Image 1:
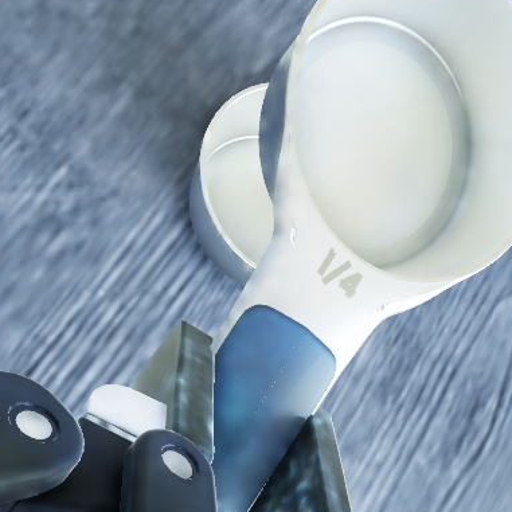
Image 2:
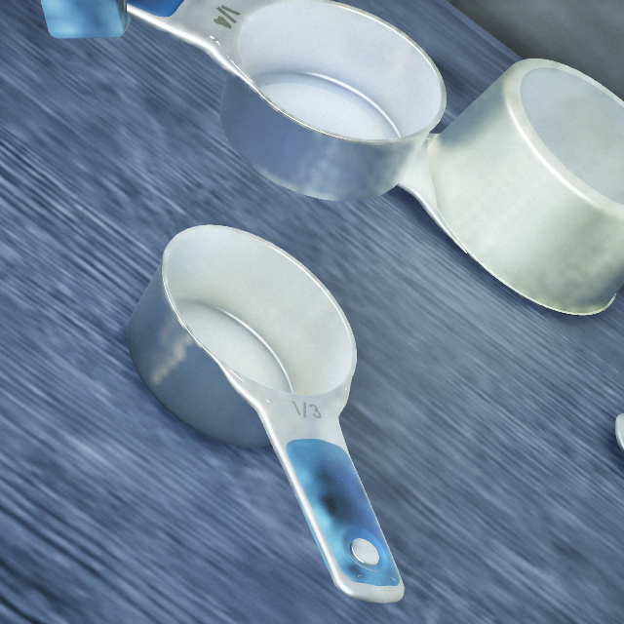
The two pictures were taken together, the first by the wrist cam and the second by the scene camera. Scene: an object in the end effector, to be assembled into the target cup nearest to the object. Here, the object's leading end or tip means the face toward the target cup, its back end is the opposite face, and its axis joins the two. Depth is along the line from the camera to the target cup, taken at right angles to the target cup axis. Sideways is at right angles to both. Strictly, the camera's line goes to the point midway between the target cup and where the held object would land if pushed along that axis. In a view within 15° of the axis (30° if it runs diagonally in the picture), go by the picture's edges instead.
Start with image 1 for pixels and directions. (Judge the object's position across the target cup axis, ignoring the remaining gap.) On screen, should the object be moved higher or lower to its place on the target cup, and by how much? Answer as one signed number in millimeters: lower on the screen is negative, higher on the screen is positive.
+5.4 mm

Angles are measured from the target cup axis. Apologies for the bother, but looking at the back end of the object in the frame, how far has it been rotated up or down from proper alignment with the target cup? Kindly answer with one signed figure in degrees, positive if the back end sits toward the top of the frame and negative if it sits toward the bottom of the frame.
-9.1°

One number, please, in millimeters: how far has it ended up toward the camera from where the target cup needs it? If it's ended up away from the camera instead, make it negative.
+18.1 mm

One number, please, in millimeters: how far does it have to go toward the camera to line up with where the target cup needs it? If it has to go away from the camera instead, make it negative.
-18.1 mm

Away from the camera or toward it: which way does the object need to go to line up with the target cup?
away

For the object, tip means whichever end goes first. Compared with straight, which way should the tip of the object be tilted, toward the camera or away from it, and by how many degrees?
Toward the camera, 11.4°

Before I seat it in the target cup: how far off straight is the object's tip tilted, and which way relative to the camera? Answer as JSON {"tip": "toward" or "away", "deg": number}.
{"tip": "away", "deg": 11.4}

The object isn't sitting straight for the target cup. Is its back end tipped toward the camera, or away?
Toward
